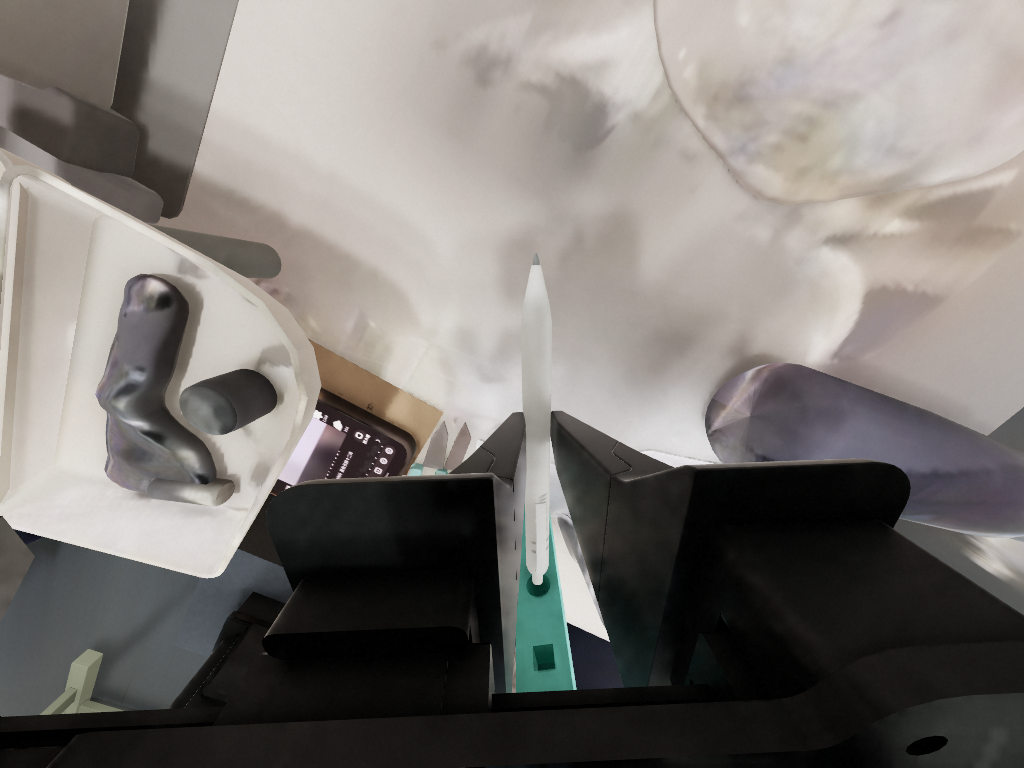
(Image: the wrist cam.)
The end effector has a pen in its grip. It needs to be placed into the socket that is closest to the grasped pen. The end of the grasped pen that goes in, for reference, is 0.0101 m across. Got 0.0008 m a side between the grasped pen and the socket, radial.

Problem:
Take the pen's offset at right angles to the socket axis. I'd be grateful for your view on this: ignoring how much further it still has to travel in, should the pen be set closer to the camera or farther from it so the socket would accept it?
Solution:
farther
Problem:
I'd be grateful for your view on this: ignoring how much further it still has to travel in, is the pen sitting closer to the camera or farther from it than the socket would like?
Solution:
closer
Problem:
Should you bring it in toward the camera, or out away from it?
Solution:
Out away from it
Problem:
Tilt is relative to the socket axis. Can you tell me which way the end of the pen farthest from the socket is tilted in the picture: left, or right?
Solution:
Right
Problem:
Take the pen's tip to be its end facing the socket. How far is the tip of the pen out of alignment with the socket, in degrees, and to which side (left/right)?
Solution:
10 degrees, left
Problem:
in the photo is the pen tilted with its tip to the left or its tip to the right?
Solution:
left
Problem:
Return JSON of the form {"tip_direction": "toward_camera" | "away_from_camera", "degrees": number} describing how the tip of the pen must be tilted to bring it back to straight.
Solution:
{"tip_direction": "toward_camera", "degrees": 3}
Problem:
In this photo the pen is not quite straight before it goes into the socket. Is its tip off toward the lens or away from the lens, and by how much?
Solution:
Away from the lens, 3°
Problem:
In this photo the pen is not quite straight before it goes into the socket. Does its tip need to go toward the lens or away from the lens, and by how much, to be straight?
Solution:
Toward the lens, 3°
